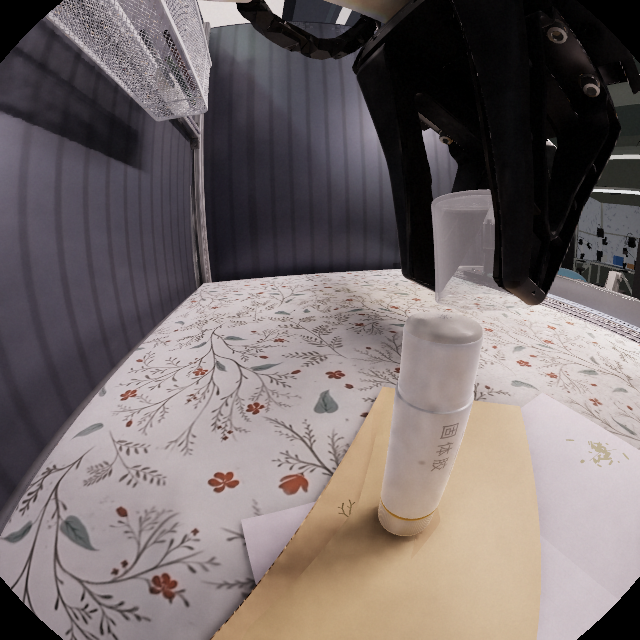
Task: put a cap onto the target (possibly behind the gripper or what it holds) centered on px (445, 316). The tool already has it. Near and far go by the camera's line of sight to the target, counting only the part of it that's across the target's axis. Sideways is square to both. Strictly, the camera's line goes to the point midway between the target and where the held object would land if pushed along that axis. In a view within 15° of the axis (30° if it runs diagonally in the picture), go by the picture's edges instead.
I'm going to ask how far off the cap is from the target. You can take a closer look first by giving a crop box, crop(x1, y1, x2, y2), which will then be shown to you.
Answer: crop(370, 170, 600, 400)
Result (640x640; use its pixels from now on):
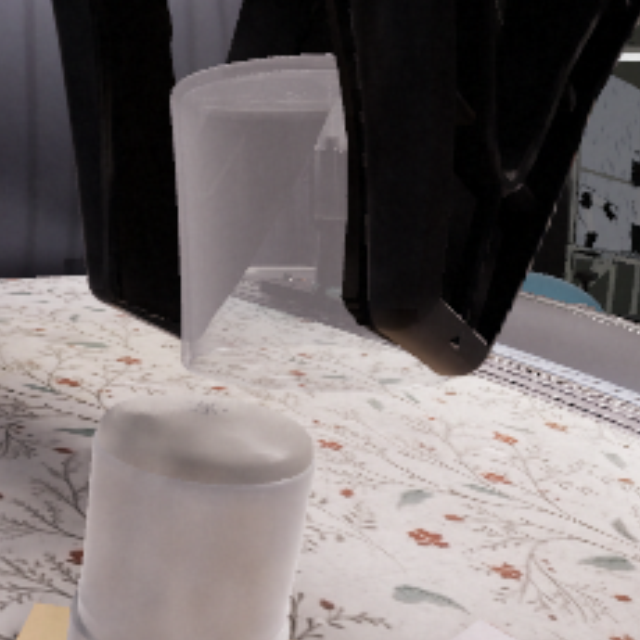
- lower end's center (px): (319, 364)
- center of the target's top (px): (208, 408)
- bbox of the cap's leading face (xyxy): [182, 344, 456, 392]
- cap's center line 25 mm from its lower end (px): (304, 85)
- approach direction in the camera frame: [0.03, 0.95, 0.31]
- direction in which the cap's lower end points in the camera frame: [0.09, 0.97, 0.21]
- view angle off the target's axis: 74 deg
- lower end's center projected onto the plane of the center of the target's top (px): (309, 435)
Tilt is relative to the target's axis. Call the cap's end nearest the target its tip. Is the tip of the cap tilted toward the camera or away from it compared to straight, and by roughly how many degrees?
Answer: Toward the camera, 3°
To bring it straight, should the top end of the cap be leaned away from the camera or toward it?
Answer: Lean it 3 degrees toward the camera.
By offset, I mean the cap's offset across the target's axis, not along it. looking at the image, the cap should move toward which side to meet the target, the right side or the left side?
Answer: the left side
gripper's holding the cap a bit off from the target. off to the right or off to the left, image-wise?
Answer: to the right
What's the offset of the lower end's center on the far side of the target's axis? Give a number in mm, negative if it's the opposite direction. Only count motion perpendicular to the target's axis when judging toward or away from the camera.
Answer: -4.8
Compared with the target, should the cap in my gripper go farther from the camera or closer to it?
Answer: It should go farther from the camera.
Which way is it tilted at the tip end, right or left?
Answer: right
